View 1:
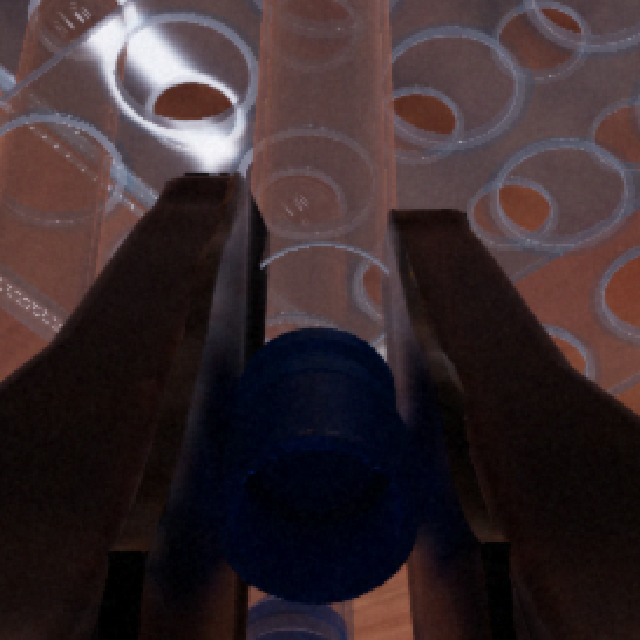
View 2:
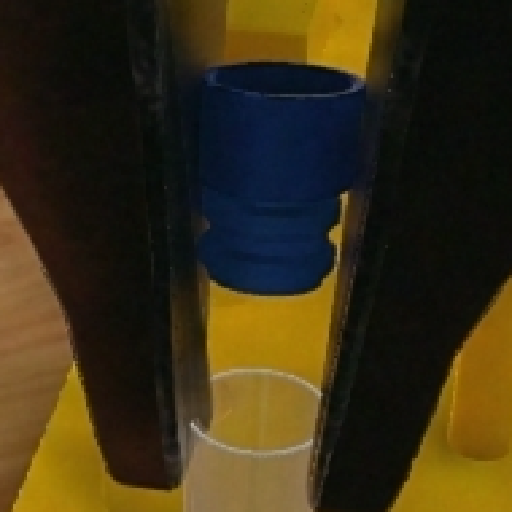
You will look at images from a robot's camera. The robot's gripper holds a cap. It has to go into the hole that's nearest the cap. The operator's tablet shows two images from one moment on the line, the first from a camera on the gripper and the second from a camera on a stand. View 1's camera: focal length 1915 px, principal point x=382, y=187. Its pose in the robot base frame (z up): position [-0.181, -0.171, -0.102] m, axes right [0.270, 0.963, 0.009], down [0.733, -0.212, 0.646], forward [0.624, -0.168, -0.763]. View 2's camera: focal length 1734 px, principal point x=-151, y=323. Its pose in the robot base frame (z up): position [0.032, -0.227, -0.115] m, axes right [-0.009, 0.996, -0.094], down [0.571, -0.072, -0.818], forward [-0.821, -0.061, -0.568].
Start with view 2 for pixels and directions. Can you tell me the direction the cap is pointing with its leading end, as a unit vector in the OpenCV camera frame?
[0.00, 0.93, 0.36]
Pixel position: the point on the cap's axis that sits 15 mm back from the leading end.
x=280, y=99
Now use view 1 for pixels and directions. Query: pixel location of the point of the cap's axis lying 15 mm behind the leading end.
x=316, y=508
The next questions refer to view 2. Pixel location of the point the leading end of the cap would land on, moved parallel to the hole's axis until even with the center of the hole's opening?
x=259, y=389
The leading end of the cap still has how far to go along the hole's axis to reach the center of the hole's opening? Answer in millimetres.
12 mm
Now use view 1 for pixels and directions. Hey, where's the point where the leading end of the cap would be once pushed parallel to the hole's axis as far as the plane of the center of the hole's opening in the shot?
x=319, y=272
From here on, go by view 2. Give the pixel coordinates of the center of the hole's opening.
x=257, y=411
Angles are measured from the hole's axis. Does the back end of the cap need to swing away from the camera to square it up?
No
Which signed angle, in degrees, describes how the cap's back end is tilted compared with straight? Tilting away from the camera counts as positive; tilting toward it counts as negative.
+14°
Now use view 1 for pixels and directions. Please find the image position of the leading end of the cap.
x=317, y=383
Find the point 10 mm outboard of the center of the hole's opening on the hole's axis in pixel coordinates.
x=320, y=397
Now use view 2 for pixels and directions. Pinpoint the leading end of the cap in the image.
x=264, y=277
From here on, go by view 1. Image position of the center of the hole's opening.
x=322, y=302
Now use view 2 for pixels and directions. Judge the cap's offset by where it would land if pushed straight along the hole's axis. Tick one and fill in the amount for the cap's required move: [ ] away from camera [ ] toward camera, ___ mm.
Toward camera, 3 mm
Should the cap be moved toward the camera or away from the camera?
toward the camera
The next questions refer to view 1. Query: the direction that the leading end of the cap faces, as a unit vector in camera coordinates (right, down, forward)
[-0.03, -0.43, 0.90]
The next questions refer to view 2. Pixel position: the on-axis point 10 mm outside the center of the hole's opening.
x=262, y=314
